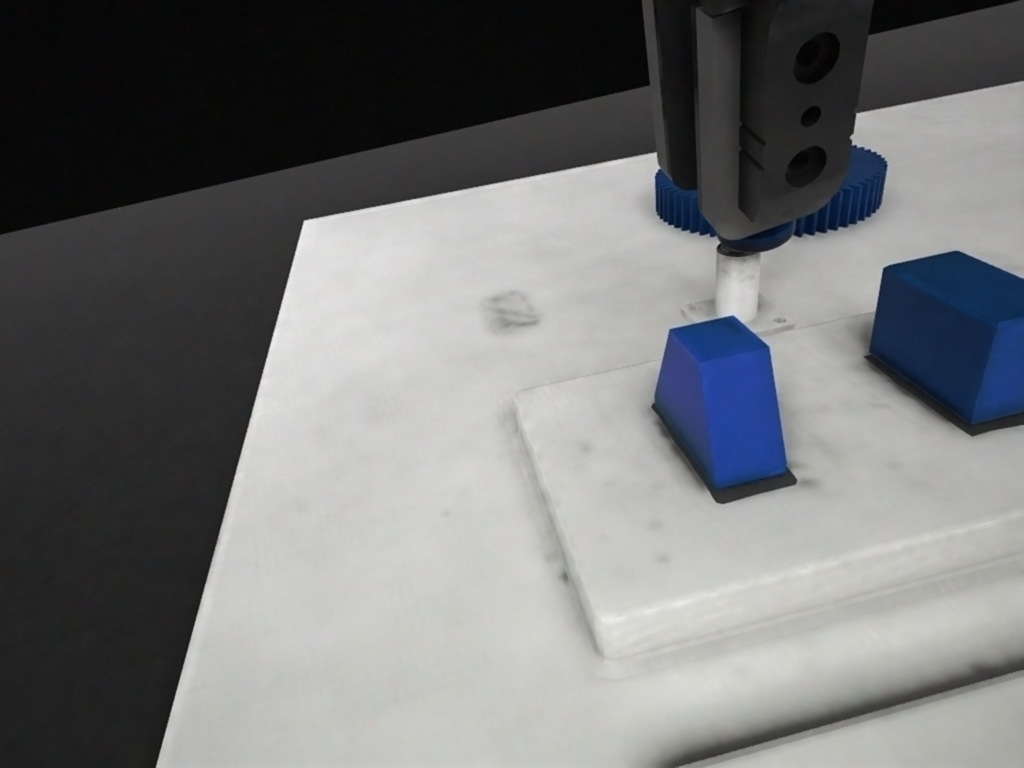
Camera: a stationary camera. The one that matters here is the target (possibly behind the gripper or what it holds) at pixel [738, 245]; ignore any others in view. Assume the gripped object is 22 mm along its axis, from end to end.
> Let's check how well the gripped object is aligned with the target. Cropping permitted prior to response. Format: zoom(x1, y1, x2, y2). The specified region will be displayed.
zoom(670, 170, 810, 310)
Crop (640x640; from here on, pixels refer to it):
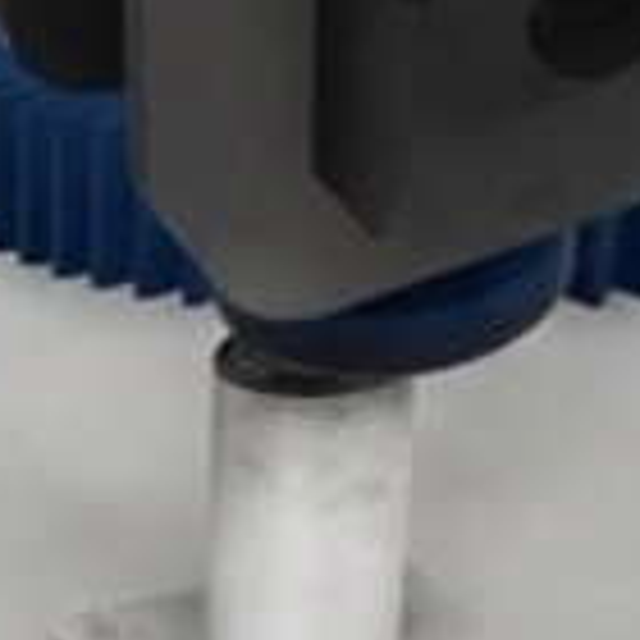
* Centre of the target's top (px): (315, 346)
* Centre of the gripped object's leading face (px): (387, 281)
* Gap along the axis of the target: 2 mm
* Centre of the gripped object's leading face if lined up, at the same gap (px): (317, 299)
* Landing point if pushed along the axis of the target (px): (384, 327)

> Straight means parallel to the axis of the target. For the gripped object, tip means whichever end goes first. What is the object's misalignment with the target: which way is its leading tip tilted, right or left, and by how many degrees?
Right, 1.8 degrees

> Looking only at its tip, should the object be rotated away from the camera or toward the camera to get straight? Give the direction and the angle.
Toward the camera, 15.1°

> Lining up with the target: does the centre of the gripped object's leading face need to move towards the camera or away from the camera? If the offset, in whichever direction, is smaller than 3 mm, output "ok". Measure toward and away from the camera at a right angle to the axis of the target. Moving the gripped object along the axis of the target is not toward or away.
ok
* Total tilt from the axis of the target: 15.2°
